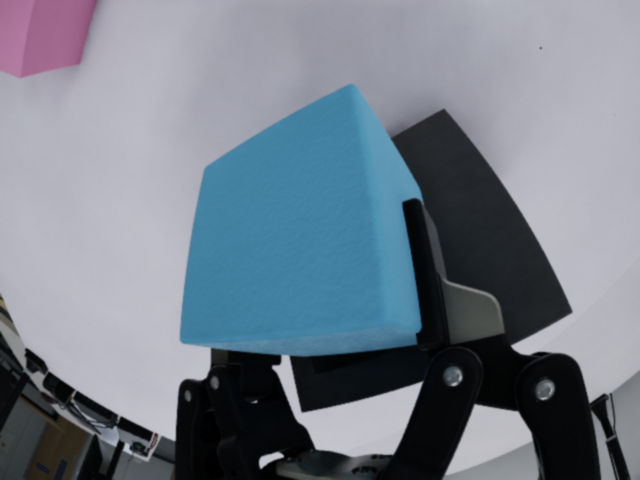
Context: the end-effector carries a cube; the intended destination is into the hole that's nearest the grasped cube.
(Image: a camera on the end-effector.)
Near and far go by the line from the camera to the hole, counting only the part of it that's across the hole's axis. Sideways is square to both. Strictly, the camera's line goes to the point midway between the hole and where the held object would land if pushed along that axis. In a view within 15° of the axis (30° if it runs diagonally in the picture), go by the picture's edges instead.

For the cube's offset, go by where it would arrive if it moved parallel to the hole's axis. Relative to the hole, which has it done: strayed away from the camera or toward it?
toward

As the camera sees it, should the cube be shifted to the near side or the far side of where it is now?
the far side

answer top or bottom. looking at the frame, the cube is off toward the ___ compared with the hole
top

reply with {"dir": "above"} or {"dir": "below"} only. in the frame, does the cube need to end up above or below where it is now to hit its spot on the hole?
{"dir": "below"}

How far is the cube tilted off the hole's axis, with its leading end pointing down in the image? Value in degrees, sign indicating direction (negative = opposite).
0

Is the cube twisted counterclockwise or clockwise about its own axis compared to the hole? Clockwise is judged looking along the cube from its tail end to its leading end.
clockwise

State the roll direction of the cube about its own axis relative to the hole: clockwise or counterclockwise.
clockwise

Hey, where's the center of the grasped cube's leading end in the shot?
x=362, y=274

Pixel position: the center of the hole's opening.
x=358, y=283

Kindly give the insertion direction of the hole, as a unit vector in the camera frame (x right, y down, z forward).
[0.53, 0.34, 0.78]

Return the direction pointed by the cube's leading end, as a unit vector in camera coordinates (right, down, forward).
[0.54, 0.34, 0.77]

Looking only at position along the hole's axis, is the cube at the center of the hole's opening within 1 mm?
no

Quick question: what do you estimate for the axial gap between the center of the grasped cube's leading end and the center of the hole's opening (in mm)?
8 mm

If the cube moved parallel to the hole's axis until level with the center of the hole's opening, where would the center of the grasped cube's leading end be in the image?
x=370, y=279

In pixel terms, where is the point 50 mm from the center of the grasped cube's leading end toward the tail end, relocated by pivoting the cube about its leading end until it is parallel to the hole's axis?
x=284, y=228

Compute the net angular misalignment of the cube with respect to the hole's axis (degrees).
1°
